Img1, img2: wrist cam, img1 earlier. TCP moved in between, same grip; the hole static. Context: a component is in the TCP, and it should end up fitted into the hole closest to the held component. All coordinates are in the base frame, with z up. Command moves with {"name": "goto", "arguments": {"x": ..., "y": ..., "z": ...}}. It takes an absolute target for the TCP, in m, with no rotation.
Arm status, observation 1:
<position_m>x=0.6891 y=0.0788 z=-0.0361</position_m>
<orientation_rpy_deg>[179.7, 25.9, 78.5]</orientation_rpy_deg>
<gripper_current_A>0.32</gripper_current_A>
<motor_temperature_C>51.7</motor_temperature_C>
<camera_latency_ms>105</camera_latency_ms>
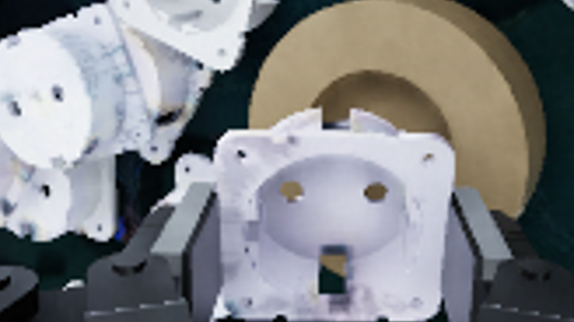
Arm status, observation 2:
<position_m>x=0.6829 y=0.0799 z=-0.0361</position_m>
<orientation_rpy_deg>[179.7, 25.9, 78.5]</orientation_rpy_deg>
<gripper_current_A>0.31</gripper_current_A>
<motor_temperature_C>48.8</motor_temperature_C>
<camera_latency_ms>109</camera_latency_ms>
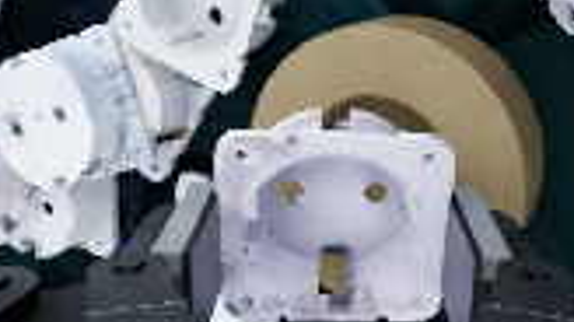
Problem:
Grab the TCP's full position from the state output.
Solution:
x=0.6829 y=0.0799 z=-0.0361

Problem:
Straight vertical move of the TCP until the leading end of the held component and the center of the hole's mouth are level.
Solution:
{"name": "goto", "arguments": {"x": 0.6829, "y": 0.0799, "z": -0.0598}}
